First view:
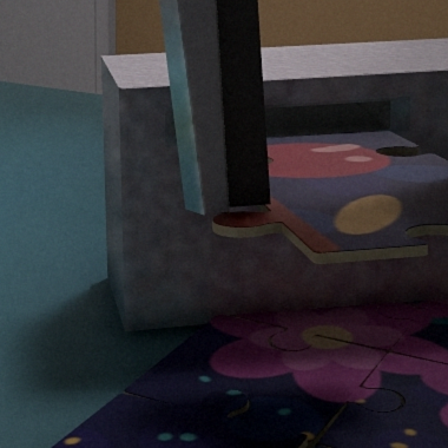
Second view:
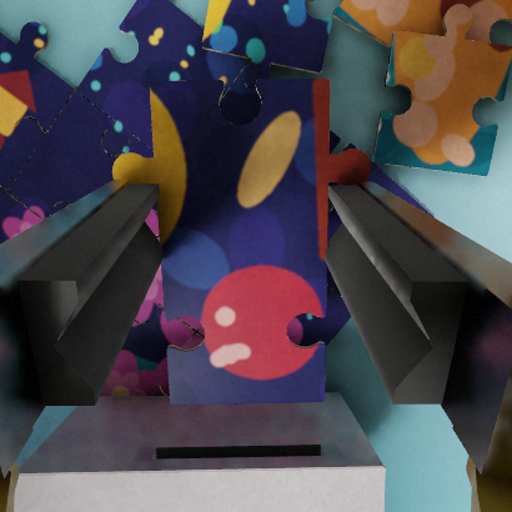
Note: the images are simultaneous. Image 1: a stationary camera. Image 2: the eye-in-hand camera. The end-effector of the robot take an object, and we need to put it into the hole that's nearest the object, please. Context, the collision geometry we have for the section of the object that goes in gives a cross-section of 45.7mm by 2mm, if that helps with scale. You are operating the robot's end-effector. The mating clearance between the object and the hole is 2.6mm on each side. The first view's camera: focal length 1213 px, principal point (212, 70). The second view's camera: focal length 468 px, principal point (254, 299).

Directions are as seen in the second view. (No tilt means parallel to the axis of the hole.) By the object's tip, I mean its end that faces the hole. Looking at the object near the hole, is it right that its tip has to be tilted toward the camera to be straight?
Yes
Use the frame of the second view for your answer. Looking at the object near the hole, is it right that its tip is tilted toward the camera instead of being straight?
No
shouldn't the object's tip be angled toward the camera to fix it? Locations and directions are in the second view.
yes
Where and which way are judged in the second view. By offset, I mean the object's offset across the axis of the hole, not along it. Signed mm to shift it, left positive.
2.8 mm
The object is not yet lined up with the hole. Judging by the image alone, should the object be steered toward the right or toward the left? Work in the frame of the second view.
Toward the left
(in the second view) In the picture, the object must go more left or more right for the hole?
More left
